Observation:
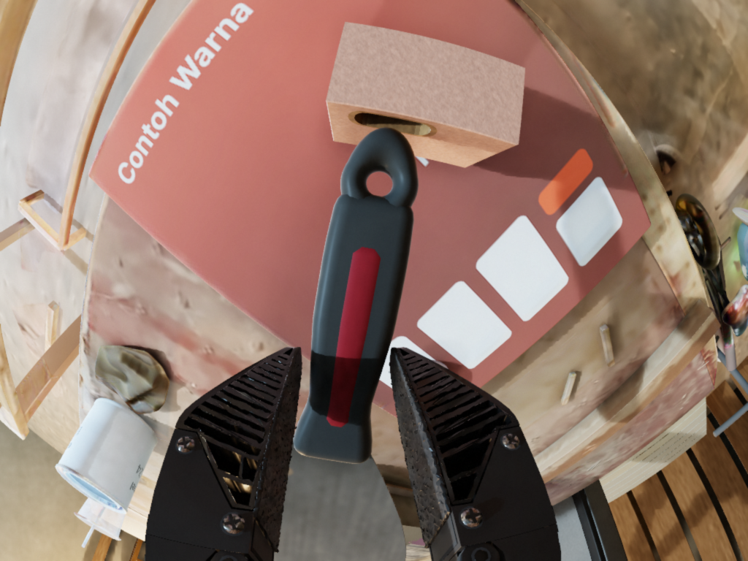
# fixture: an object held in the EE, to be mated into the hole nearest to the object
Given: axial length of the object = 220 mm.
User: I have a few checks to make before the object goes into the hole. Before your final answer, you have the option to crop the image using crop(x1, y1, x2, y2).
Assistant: crop(250, 40, 600, 390)
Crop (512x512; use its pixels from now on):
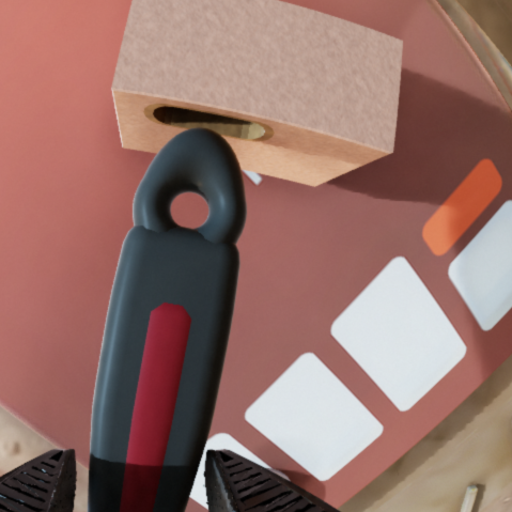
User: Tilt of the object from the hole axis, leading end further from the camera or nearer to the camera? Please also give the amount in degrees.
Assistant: Further, 2 degrees
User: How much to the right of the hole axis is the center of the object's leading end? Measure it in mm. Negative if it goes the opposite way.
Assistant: -0.6
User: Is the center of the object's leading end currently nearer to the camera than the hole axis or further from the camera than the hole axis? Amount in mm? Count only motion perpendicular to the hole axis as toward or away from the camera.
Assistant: Nearer, 1.8 mm
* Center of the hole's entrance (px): [208, 123]
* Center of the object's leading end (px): [205, 129]
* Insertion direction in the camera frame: [0.17, -0.97, -0.15]
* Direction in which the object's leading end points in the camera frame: [0.18, -0.98, -0.11]
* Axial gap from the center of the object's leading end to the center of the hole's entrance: 2.3 mm
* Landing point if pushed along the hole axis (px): [206, 120]
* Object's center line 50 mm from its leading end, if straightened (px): [169, 331]
